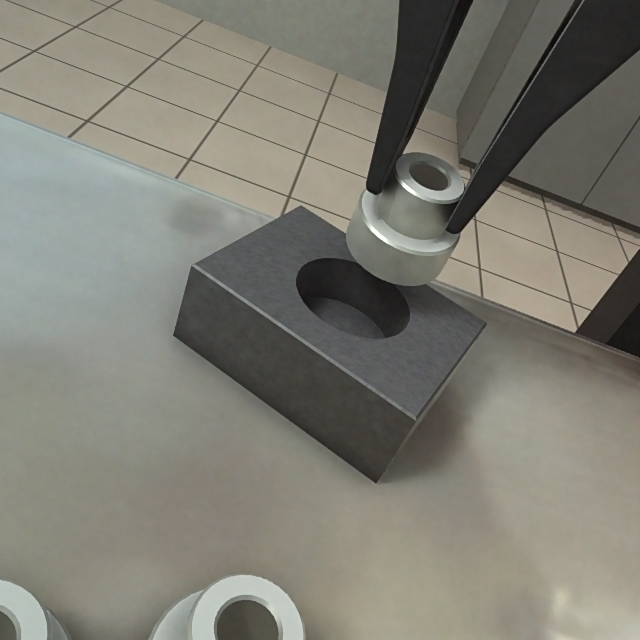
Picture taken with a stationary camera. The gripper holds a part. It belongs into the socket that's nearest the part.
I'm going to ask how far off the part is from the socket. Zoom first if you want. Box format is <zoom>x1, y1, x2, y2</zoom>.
<zoom>270, 140, 520, 390</zoom>
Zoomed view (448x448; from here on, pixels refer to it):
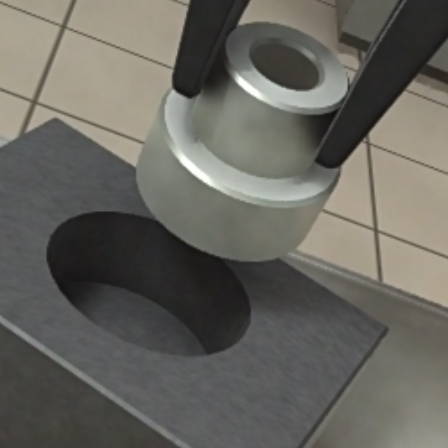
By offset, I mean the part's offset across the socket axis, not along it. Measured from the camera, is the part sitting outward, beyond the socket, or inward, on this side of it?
Outward
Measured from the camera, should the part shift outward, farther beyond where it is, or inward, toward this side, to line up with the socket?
Inward
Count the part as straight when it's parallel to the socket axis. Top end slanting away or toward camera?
toward
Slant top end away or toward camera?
away
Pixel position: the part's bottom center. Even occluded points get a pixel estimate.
(224, 191)
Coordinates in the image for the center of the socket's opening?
(150, 279)
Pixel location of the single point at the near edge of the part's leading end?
(198, 248)
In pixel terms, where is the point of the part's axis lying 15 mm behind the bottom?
(259, 121)
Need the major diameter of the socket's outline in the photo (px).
218
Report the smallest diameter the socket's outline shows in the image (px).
123
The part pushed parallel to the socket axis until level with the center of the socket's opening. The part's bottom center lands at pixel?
(194, 252)
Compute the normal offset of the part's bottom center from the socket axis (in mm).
13.5
